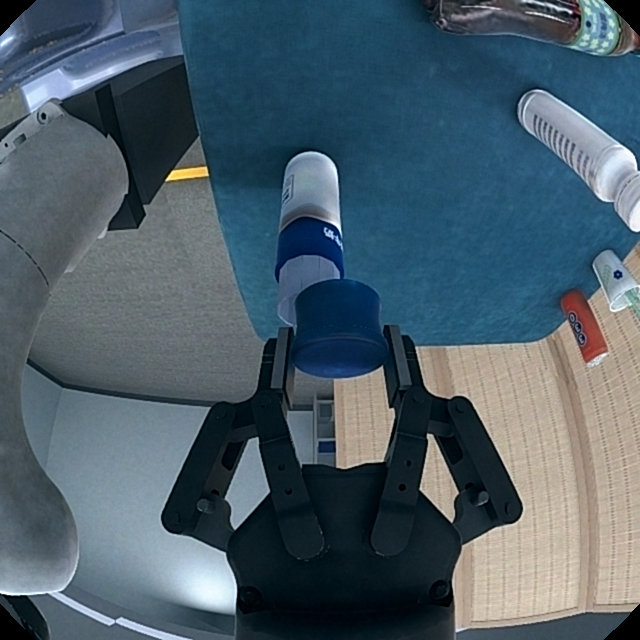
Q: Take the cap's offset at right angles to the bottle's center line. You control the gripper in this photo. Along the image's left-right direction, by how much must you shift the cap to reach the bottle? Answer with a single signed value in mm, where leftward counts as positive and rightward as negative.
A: +16 mm
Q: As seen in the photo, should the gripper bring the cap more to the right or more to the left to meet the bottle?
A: It should bring it more to the left.
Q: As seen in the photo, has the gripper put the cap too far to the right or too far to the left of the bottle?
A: It has put it too far to the right.
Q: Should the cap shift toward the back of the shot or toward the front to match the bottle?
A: Toward the back
